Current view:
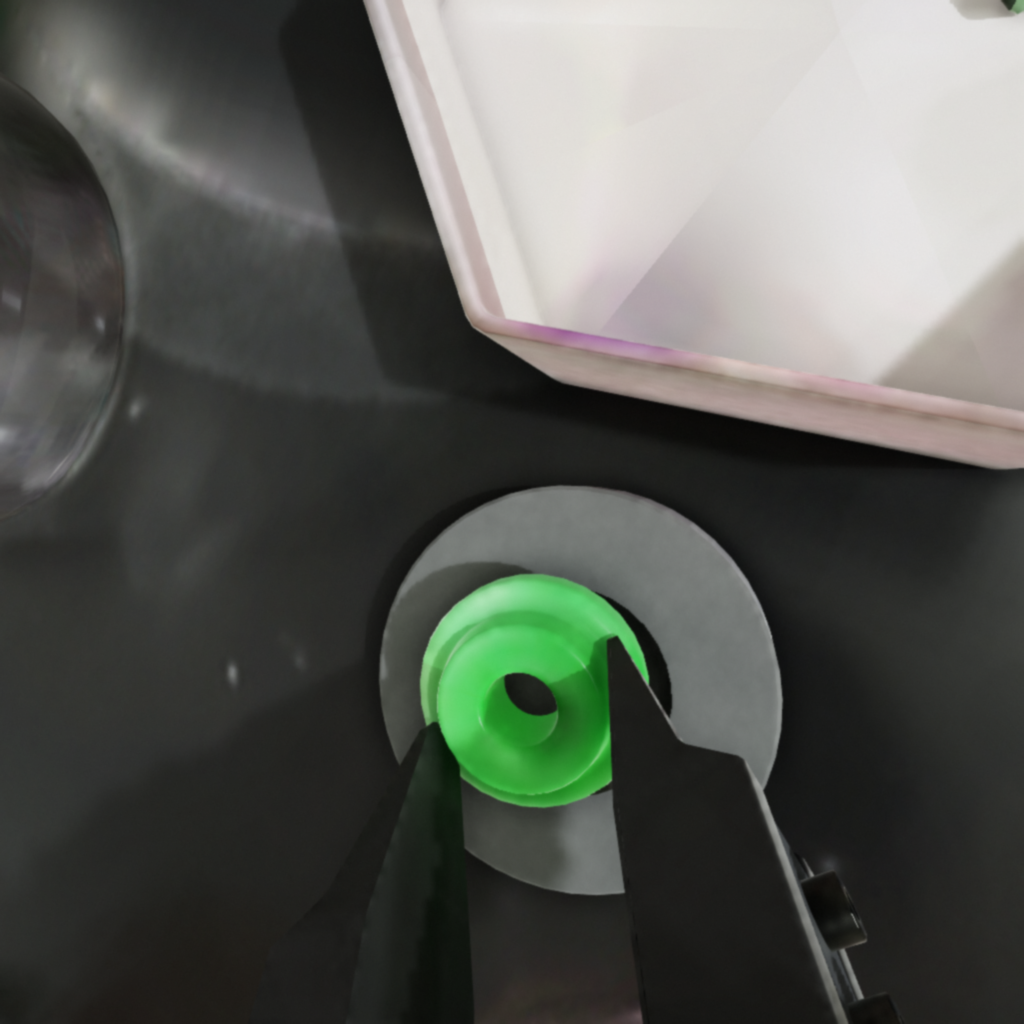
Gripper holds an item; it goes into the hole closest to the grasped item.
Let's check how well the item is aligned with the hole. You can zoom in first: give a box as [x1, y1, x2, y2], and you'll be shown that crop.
[380, 400, 800, 820]
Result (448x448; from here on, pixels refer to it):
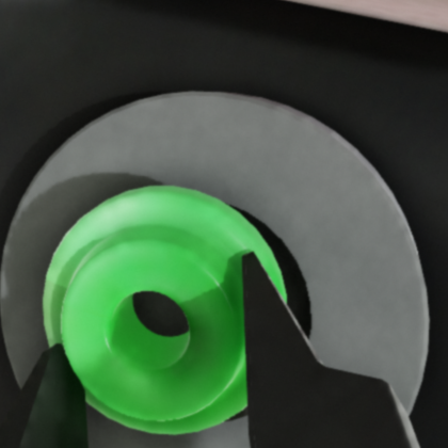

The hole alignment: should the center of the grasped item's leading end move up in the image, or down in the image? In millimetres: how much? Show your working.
Leading end at (167, 301), hole at (196, 310)
Gap along the axis ≈ 14.0 mm
Pushed straight in, it lands at (190, 280)
Its miss has a component of 30.1 px up in the image
Scale that way ≈ 6.39 px/mm
Offset = 30.1 / 6.39 = 4.7 mm
Final answer: 4.7 mm down

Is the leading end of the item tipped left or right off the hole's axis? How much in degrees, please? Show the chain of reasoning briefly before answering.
Leading end at (167, 301)
10 mm back along its center line: (152, 324)
If it were straight, that would be at (147, 320)
The difference has a component of 5.3 px right
At about 7.61 px/mm, that's 5.3 / 7.61 = 0.7 mm
Its rear end leans asin(0.7 / 10) = 4° that way, so its leading end points left
Final answer: 4 deg left

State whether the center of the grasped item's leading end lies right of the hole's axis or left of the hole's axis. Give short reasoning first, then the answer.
Leading end at (167, 301), hole at (196, 310)
Gap along the axis ≈ 14.0 mm
Pushed straight in, it lands at (190, 280)
Its miss has a component of 6.4 px left
Scale that way ≈ 6.29 px/mm
Offset = 6.4 / 6.29 = 1.0 mm
Final answer: Left

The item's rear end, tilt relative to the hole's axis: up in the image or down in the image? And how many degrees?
3 deg down
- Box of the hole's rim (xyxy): [91, 198, 310, 422]
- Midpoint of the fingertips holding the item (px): (153, 302)
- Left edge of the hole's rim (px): (90, 302)
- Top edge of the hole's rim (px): (196, 198)
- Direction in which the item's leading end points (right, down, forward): [0.22, -0.07, 0.97]
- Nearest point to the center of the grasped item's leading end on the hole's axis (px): (174, 335)
